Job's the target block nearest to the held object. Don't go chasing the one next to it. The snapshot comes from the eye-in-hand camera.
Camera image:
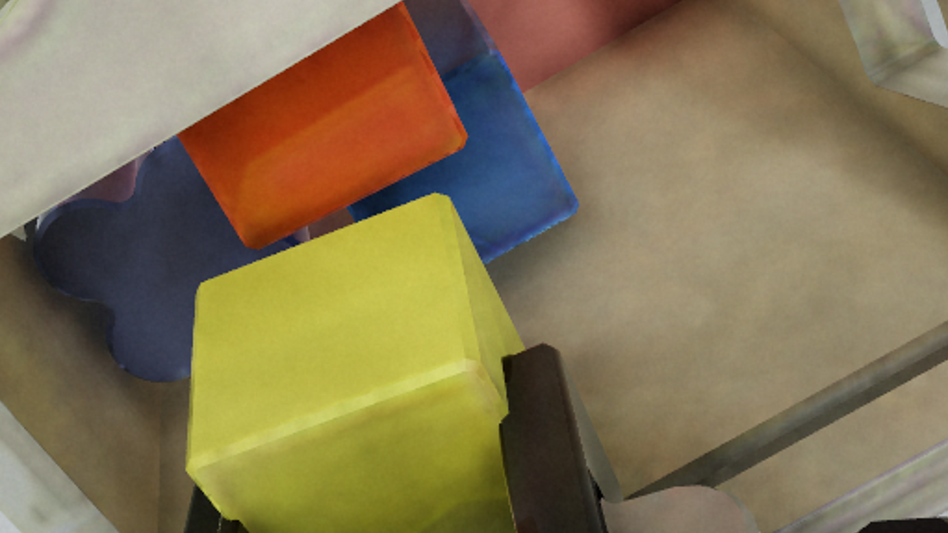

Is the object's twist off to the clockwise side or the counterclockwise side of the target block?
clockwise
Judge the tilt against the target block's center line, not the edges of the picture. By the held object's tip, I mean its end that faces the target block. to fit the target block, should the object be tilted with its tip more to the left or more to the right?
left
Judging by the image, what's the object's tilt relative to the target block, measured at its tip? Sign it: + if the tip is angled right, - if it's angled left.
6°
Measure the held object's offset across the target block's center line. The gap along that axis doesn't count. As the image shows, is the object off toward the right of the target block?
No
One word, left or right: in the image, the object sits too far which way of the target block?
left
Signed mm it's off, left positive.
15 mm
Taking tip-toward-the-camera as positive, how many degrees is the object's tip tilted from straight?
9 degrees
